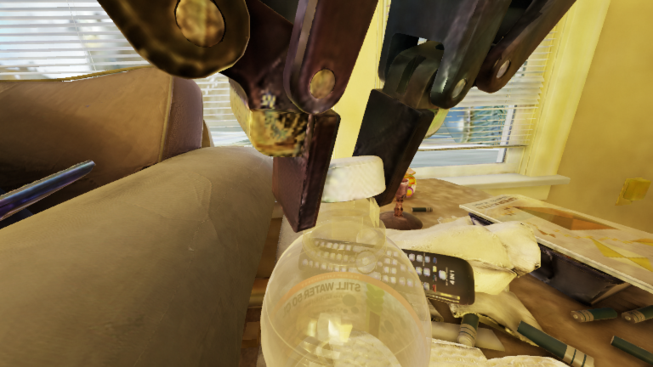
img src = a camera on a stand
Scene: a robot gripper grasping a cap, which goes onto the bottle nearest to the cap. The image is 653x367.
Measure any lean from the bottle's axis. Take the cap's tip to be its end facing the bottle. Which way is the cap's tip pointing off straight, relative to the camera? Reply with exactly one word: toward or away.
toward
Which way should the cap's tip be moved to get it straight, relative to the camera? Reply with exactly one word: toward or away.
away
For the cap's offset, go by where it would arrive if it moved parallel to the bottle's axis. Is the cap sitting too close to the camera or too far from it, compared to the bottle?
Too far
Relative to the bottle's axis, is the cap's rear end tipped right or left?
Left
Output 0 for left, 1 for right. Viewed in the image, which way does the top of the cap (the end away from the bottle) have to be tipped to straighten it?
1
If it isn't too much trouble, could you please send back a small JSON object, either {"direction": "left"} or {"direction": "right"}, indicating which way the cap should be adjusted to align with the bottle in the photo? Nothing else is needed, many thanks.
{"direction": "right"}
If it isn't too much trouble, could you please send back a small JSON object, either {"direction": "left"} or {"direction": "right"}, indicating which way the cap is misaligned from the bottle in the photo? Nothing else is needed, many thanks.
{"direction": "left"}
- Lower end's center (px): (342, 192)
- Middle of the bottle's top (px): (344, 203)
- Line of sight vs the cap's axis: 78 degrees
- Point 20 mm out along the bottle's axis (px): (344, 144)
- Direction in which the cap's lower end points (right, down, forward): [0.12, 0.98, 0.16]
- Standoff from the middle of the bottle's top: 0.0036 m
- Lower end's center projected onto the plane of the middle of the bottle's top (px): (342, 201)
